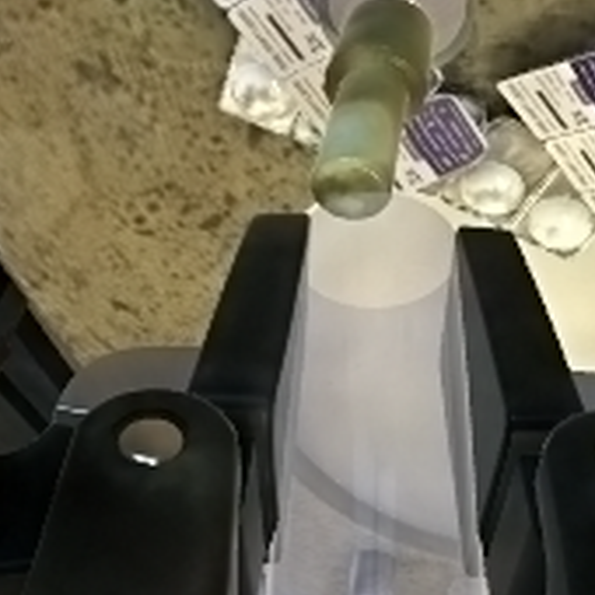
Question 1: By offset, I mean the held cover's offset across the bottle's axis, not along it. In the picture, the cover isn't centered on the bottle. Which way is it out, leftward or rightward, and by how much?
Rightward, 5.2 mm
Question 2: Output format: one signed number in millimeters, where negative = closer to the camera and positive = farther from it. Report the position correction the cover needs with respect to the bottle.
3.2
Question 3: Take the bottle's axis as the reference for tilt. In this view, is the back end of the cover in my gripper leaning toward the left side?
No
